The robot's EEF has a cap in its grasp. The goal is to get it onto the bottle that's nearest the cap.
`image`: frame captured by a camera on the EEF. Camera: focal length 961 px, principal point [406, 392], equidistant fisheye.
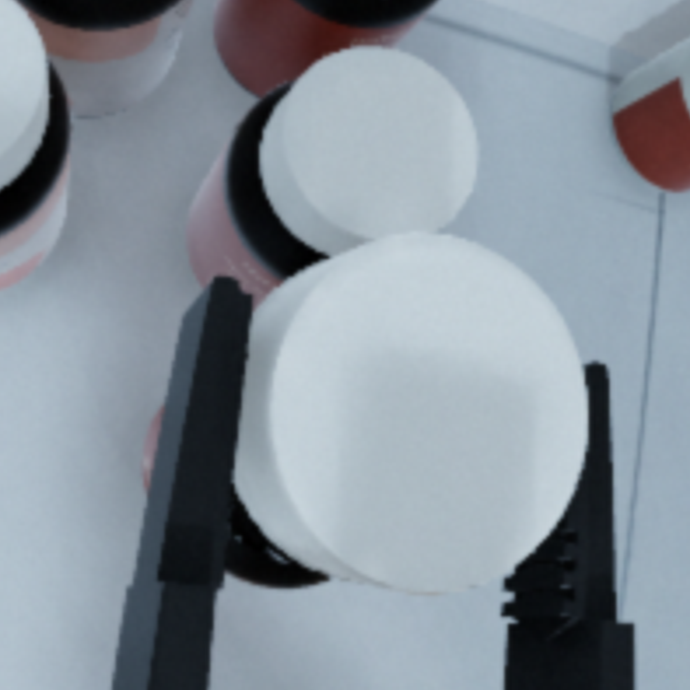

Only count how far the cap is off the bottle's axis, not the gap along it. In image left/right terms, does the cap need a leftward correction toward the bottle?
No
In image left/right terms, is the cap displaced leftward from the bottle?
Yes
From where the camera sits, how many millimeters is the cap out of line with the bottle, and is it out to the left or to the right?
9 mm, to the left
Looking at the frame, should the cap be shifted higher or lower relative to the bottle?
Lower
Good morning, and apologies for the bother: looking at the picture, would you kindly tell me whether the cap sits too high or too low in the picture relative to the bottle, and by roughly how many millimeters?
Too high, by 9 mm
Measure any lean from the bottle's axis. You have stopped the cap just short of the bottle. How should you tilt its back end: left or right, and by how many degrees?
Left, 5°
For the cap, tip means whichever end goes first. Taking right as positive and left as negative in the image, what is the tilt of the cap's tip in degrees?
-5°
